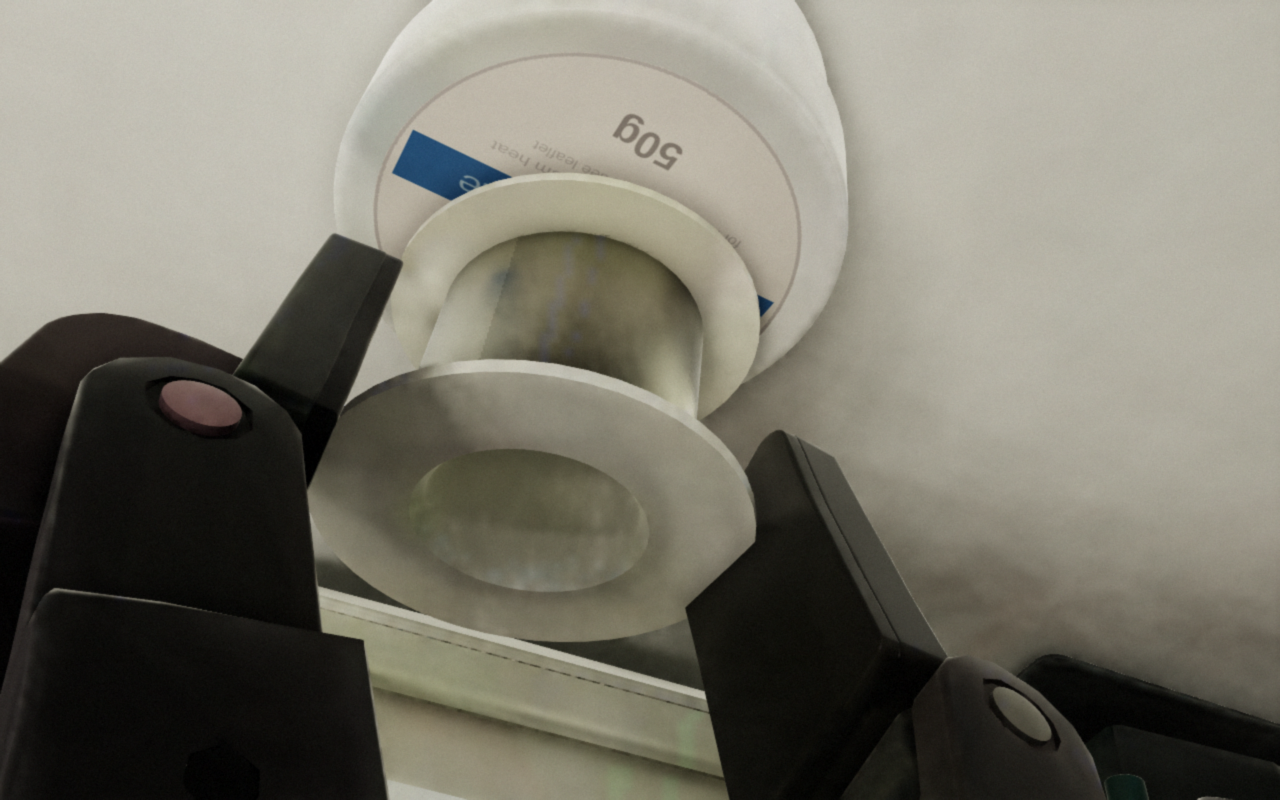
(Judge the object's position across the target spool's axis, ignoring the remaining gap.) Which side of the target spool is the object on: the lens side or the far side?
the far side
